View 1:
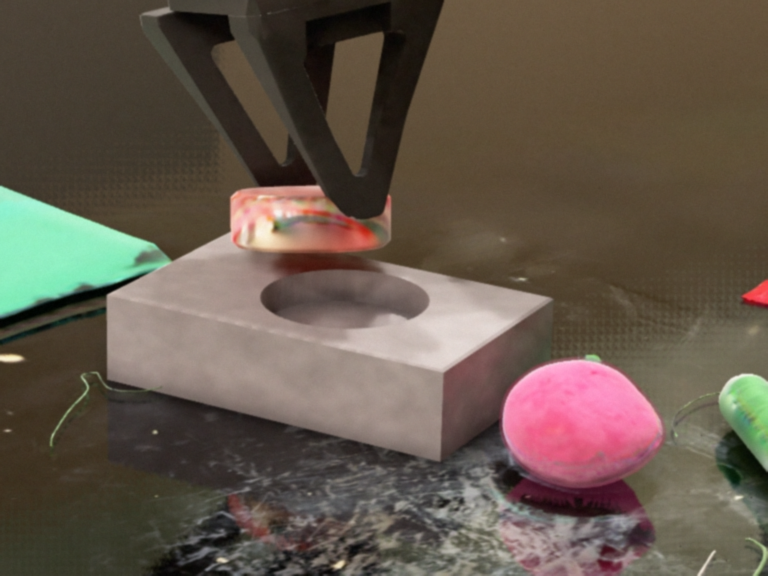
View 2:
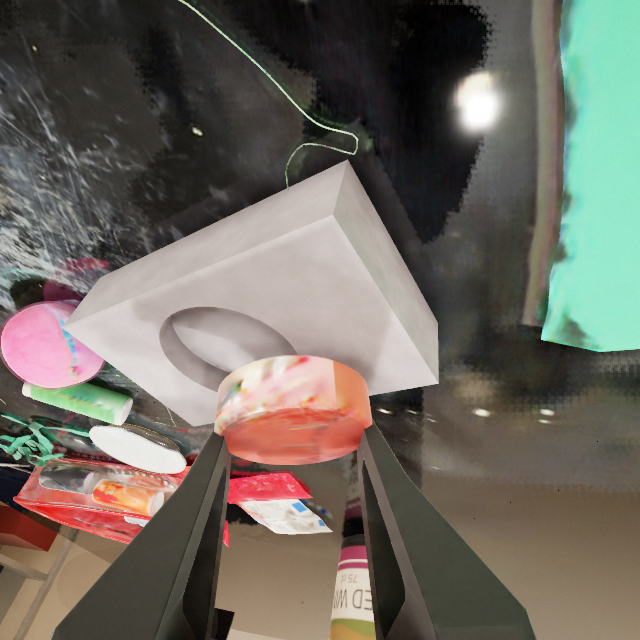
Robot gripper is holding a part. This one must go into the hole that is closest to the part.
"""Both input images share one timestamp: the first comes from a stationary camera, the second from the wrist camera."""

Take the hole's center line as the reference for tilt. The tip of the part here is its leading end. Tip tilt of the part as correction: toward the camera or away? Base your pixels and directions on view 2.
As correction, the tip should be tilted 2° away from the camera.

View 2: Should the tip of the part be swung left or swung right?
It should be swung right.

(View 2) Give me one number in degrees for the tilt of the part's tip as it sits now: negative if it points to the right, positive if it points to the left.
+14°
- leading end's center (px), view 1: (310, 245)
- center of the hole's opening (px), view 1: (344, 298)
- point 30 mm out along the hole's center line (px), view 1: (347, 209)
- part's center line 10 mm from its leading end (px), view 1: (310, 215)
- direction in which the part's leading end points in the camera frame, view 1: [0.00, 0.99, 0.11]
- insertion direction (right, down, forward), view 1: [-0.03, 0.94, 0.34]
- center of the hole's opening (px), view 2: (230, 358)
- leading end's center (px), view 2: (293, 391)
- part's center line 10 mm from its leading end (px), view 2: (294, 417)
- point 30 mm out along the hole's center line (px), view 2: (202, 429)
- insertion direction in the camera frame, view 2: [0.17, -0.72, 0.67]
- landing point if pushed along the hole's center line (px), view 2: (299, 370)
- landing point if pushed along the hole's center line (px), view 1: (310, 272)

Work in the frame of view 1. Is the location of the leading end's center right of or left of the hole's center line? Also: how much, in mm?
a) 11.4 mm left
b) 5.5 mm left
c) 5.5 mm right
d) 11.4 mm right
a

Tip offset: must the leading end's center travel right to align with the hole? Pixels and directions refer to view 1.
yes
